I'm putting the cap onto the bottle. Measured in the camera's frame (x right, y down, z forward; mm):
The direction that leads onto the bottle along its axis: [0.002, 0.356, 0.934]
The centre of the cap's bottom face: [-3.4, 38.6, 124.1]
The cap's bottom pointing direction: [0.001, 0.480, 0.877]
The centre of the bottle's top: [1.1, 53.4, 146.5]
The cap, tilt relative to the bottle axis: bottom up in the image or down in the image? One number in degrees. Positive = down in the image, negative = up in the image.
+8
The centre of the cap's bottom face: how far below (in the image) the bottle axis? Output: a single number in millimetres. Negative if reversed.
-5.9
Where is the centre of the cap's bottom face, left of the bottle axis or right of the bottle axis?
Left
